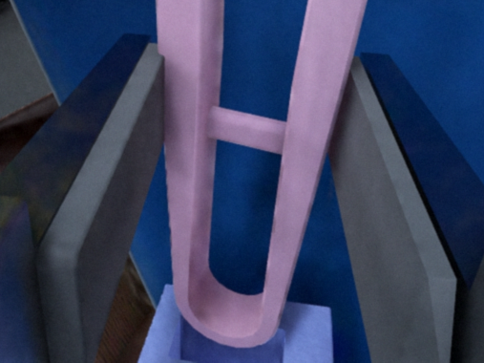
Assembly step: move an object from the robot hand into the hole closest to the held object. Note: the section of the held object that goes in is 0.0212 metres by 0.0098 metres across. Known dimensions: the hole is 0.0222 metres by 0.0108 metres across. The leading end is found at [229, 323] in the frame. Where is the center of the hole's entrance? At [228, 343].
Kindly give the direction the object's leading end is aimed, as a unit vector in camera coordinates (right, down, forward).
[-0.06, 0.88, 0.46]

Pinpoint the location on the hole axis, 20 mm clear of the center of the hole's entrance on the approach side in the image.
[232, 263]

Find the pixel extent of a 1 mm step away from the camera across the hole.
4.2

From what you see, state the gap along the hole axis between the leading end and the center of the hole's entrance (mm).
7.3

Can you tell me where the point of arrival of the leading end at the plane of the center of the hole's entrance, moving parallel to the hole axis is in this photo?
[227, 351]

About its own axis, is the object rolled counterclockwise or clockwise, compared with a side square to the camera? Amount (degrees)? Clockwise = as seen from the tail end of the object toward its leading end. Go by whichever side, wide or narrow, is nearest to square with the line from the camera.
13.1° clockwise

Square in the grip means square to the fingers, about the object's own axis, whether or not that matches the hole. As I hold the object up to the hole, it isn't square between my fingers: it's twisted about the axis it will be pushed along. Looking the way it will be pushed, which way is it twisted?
Clockwise

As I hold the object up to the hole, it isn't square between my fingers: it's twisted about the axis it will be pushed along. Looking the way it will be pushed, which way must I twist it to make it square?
Counterclockwise

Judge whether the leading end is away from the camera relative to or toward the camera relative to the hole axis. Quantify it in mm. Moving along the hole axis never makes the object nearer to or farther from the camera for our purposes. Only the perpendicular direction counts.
2.0 mm toward

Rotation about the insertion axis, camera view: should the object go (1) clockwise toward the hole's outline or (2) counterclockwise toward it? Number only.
2

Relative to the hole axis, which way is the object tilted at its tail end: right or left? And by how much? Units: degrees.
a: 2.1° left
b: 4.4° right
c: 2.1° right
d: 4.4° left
c

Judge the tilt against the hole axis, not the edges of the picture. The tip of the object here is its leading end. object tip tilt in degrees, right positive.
-2.1

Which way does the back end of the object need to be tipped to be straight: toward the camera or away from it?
The back end needs to be tipped away from the camera.

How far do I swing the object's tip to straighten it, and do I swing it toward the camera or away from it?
5.0°, toward the camera
